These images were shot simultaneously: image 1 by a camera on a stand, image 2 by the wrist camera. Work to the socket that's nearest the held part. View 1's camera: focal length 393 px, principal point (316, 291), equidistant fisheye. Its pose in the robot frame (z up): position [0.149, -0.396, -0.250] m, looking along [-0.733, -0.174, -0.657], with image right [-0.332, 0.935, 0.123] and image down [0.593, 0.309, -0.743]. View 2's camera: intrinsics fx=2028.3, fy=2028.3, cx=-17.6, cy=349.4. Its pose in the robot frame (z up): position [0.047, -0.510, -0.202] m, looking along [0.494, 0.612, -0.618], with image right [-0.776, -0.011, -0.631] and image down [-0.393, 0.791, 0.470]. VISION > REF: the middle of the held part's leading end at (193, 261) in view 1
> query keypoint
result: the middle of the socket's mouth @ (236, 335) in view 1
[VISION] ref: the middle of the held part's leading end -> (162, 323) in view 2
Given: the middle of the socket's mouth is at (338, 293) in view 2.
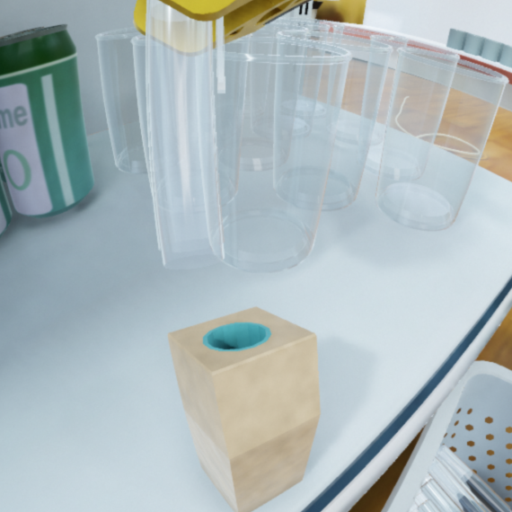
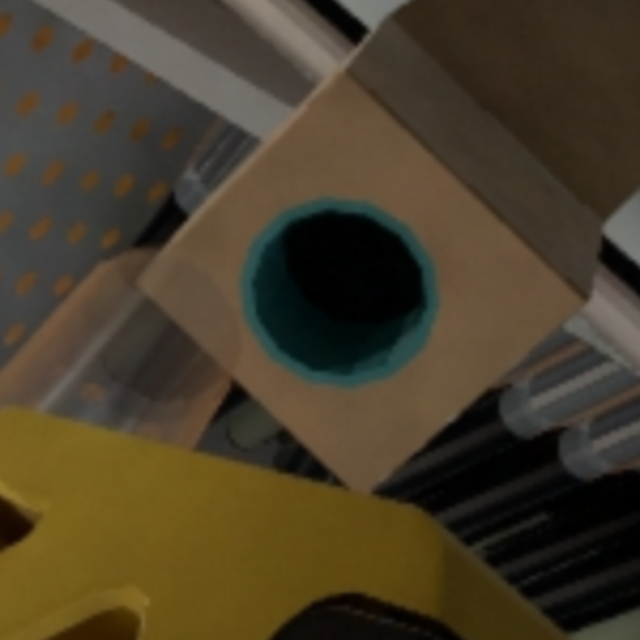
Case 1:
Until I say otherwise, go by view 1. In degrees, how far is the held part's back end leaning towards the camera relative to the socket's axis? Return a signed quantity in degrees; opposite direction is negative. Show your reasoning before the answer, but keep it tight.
If it were straight, the held part would be seen about 78° from end-on
It's seen about 78° from end-on
Its back end leans 78 - 78 = 0°
Answer: 0
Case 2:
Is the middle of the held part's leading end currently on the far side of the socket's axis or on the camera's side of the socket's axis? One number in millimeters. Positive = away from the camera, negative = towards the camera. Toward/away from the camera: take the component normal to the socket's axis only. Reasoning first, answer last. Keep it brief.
View 1: leading end at (193, 261), socket at (236, 335)
View 2: leading end at (162, 323), socket at (338, 293)
Let g be the gap along the axis, d the offset away from view 1's camera, and s the offset to the right in view 1
s ≈ -6.3 mm
In view 1 it looks 13.7 mm out along the axis: 0.92 g + 0.4 d + 0.02 s = 13.7
In view 2 it looks 7.1 mm out along the axis: 0.34 g - 0.71 d + 0.62 s = 7.1
Solving: g = 18.0 mm, d = -6.9 mm
Answer: -6.9
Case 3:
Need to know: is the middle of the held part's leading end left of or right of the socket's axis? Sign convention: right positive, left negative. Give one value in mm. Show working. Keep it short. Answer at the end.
Leading end at (193, 261), socket at (236, 335)
Gap along the axis ≈ 18.0 mm
Pushed straight in, it lands at (207, 354)
Its miss has a component of 31.3 px left
Scale that way ≈ 5.0 px/mm
Offset = 31.3 / 5.0 = 6.3 mm
Answer: -6.3
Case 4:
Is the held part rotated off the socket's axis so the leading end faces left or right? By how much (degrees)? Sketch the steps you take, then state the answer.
Leading end at (193, 261)
30 mm back along its center line: (180, 89)
If it were straight, that would be at (179, 89)
The difference has a component of 0.6 px right
At about 5.89 px/mm, that's 0.6 / 5.89 = 0.1 mm
Its back end leans asin(0.1 / 30) = 0° that way
Answer: 0°
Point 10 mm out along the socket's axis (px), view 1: (230, 289)
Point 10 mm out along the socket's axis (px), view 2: (313, 338)
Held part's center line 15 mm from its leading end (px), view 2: (102, 404)
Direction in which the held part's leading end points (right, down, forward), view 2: [0.32, -0.33, 0.89]
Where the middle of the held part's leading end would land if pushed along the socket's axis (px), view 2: (222, 246)
